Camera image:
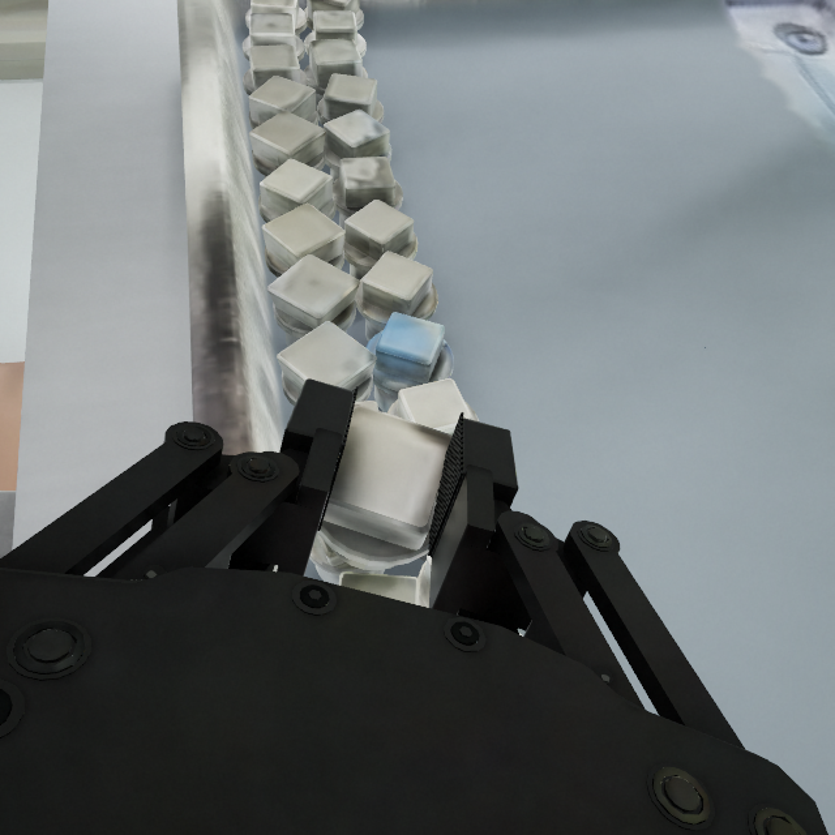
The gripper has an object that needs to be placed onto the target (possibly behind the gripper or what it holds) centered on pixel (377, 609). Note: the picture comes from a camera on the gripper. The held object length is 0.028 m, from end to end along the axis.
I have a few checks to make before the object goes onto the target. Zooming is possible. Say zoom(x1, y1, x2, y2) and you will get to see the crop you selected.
zoom(220, 350, 550, 680)
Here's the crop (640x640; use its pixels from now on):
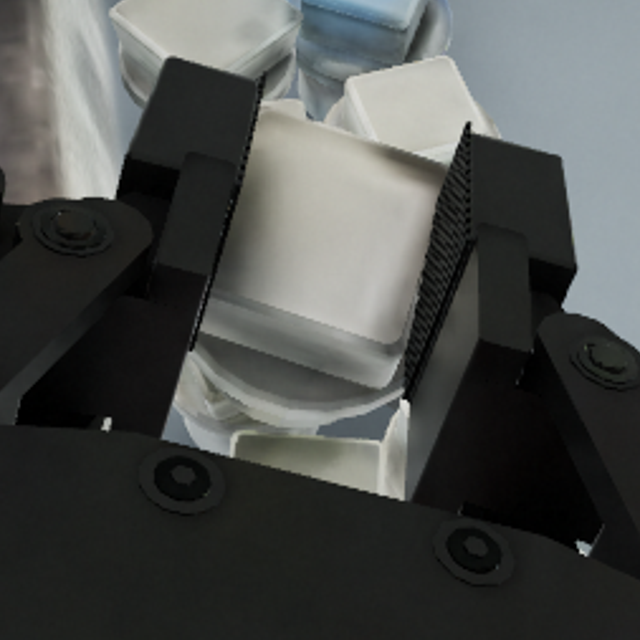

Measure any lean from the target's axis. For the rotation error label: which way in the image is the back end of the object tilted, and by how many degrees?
Right, 4°

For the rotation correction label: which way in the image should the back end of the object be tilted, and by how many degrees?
Left, 4°

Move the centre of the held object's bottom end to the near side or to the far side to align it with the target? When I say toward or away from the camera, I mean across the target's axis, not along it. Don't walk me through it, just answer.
Near side

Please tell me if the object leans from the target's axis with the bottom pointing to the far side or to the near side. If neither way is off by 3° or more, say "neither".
Far side

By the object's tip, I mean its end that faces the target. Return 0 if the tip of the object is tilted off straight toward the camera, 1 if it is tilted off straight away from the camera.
1

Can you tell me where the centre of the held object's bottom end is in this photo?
(294, 338)

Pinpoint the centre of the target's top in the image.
(304, 503)

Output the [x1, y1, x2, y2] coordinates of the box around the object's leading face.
[198, 250, 388, 431]

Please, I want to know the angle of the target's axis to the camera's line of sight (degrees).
24

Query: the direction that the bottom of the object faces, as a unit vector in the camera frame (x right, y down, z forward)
[-0.15, 0.47, 0.87]

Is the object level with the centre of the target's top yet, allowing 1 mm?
No

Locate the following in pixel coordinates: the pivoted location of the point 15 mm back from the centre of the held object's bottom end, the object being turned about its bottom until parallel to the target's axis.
(300, 258)

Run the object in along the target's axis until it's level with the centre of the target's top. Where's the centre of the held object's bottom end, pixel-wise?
(284, 464)

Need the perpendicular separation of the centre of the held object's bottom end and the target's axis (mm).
5.4
